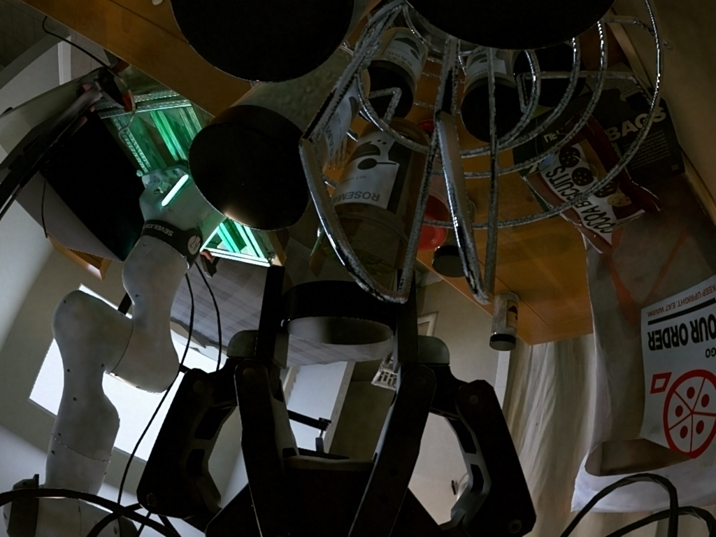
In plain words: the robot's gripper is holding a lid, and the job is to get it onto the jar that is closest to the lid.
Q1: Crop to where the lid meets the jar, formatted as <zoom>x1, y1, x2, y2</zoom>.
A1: <zoom>280, 170, 480, 370</zoom>
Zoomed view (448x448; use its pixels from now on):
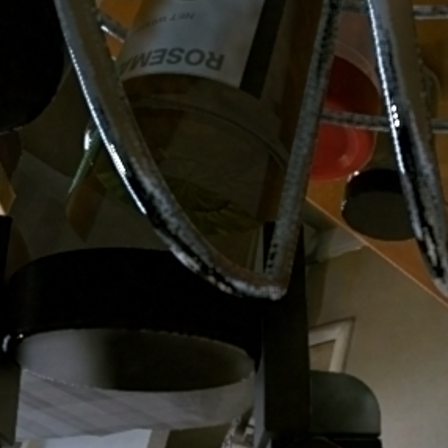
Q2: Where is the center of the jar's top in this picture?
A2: [186, 181]
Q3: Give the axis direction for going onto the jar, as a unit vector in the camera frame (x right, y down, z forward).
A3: [0.27, -0.82, 0.50]
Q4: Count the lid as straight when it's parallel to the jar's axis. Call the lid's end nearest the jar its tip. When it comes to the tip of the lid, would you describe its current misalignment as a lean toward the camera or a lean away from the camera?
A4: Toward
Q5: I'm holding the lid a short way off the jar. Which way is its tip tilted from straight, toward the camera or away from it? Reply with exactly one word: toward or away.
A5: toward
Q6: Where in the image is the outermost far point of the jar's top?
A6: [170, 227]
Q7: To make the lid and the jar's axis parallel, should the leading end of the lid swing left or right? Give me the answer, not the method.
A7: right
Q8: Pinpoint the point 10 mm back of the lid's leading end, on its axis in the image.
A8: [133, 351]
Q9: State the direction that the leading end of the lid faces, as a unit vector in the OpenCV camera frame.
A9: [0.03, -0.90, 0.43]
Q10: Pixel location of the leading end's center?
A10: [136, 296]
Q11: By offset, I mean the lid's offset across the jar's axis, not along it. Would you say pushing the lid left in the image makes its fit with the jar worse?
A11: Yes
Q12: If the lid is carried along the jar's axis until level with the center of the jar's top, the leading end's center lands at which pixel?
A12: [175, 178]
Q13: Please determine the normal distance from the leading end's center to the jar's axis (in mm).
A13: 2.1 mm
